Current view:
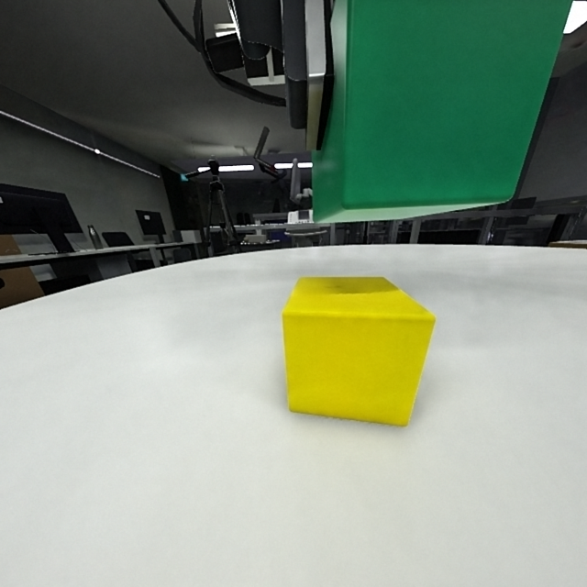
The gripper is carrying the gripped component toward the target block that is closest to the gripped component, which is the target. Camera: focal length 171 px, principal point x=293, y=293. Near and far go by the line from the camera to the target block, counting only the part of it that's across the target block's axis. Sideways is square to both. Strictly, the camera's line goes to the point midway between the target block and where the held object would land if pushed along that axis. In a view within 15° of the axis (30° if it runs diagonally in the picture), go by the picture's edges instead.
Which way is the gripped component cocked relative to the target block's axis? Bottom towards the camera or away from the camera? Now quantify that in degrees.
1 degree towards
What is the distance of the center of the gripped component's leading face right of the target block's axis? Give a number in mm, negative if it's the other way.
12.2
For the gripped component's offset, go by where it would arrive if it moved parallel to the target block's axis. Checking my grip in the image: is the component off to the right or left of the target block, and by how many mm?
Right, 12.2 mm
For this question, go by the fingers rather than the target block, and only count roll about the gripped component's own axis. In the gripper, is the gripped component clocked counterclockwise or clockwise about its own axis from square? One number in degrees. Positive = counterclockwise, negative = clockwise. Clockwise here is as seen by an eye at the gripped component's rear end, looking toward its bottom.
5
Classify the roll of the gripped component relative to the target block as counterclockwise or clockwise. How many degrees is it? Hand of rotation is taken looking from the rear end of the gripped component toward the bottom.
13 degrees counterclockwise
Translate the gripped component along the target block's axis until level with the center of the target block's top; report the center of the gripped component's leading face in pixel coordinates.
x=373, y=285
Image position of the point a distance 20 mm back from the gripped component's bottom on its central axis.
x=387, y=158
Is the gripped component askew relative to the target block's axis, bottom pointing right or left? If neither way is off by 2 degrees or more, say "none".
none
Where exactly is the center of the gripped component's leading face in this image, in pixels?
x=381, y=216
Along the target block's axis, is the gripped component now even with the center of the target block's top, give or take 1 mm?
No
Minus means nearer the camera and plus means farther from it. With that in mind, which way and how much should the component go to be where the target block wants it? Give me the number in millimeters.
-8.6 mm
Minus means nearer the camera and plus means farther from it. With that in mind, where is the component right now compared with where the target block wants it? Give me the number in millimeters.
+8.6 mm
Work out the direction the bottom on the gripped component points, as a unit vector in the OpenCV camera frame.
[0.05, 0.95, 0.31]
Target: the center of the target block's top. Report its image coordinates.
x=345, y=289
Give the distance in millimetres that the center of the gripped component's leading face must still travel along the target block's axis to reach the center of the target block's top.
30.1 mm
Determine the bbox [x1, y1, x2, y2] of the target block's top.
[280, 275, 440, 315]
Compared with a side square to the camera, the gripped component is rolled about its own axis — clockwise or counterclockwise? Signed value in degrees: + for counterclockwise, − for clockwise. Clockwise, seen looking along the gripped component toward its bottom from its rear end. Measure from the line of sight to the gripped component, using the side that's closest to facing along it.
29
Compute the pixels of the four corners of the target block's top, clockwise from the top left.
x=298, y=276, x=384, y=275, x=440, y=315, x=280, y=310
